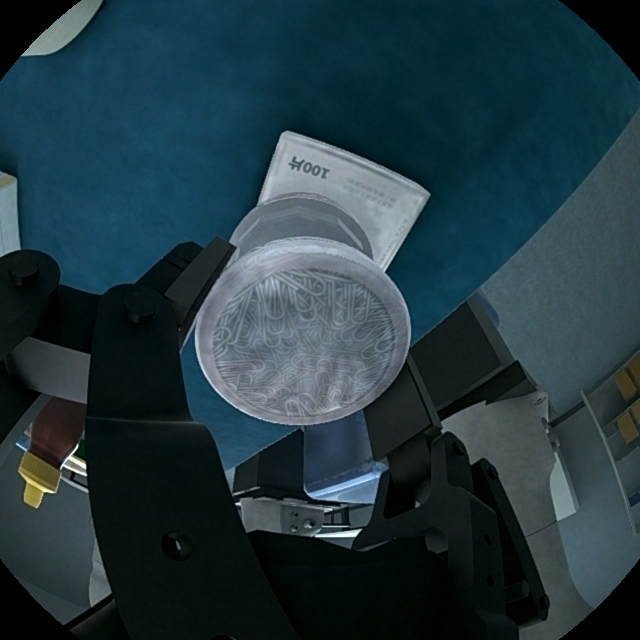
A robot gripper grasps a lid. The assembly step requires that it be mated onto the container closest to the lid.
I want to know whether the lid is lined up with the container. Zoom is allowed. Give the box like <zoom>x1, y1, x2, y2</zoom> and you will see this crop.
<zoom>120, 100, 440, 420</zoom>
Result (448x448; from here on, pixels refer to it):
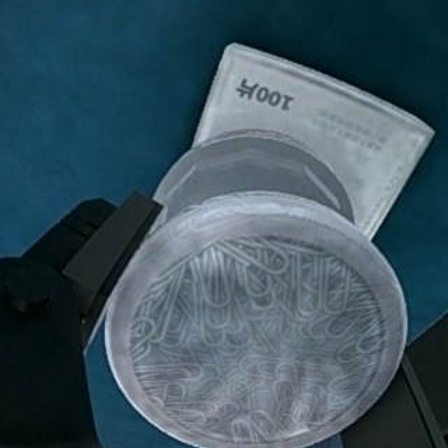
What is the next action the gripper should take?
Tilt the lid's rear end 4° left and 12° away from the camera, pivoting on its leading end. Shift the lid 3.0 mm left. Then slide it straight on.
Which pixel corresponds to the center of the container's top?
[249, 253]
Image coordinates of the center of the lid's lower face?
[256, 332]
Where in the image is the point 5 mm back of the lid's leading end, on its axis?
[257, 346]
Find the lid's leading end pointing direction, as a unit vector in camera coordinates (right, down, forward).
[-0.11, -0.50, 0.86]
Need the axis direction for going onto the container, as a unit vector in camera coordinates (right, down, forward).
[-0.02, -0.67, 0.74]
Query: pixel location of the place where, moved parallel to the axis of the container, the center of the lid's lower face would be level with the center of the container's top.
[259, 253]
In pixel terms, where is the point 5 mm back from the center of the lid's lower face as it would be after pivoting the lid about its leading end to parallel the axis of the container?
[255, 349]
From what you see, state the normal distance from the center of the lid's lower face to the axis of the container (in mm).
3.0 mm
